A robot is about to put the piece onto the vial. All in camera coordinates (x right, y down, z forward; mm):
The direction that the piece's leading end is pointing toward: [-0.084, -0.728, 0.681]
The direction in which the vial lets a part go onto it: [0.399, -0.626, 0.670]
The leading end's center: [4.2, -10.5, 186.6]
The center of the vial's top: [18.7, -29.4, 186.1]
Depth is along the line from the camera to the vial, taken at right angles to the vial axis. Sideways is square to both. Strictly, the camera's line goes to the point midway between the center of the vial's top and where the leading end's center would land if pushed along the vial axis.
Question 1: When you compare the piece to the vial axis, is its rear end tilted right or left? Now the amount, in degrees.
right, 27 degrees
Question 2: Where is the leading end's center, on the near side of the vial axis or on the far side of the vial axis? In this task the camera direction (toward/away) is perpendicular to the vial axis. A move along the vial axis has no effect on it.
far side
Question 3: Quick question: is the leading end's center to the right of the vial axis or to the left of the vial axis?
left
